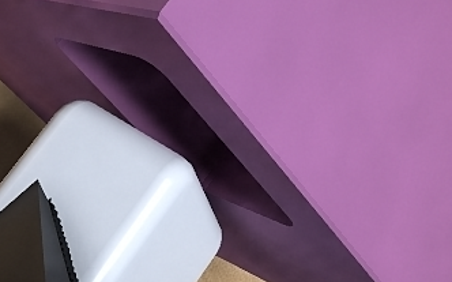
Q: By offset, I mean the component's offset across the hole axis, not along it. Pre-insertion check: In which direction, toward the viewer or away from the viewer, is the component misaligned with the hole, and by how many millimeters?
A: Away from the viewer, 14 mm
